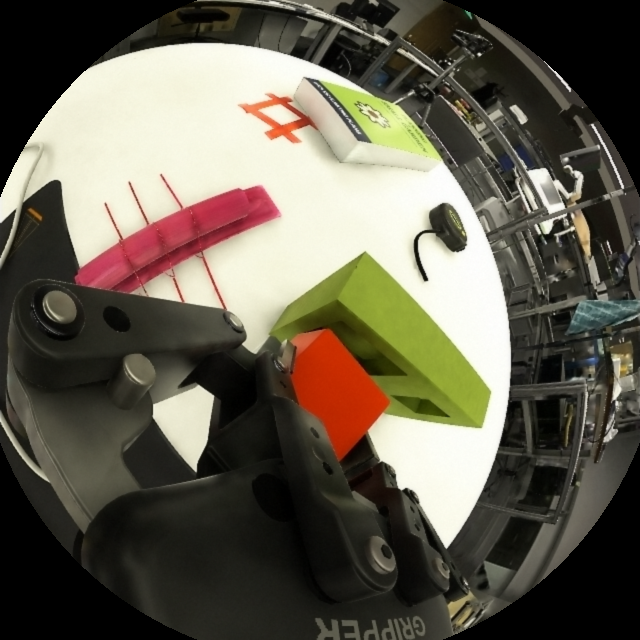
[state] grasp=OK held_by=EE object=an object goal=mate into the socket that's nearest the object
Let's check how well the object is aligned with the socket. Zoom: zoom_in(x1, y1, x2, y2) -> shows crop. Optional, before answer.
zoom_in(270, 260, 470, 460)
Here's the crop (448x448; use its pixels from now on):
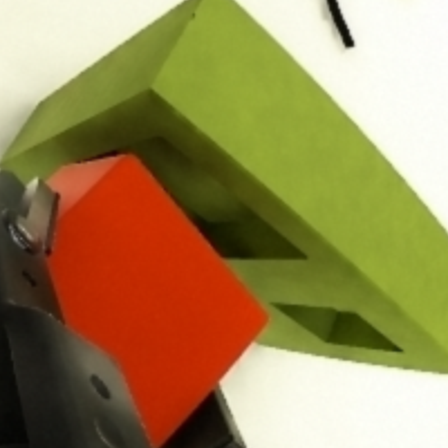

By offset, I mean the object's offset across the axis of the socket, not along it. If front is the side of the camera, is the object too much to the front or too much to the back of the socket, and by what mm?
Too much to the front, 5.8 mm.

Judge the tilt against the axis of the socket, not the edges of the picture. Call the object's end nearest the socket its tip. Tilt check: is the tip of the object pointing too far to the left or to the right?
right

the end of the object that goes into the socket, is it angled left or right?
right

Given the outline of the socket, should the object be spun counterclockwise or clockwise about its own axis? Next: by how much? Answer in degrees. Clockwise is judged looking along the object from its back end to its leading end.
clockwise, 2 degrees

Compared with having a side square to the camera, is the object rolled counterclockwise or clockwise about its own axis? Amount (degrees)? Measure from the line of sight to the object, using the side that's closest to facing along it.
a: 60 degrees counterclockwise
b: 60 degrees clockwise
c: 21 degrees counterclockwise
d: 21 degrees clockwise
d
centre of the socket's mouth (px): (180, 210)
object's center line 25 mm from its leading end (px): (86, 308)
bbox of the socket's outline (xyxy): [66, 134, 311, 259]
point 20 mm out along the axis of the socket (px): (144, 277)
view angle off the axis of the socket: 70 degrees
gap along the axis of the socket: 10.0 mm
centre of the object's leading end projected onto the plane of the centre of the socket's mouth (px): (176, 199)
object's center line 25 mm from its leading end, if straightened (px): (109, 324)
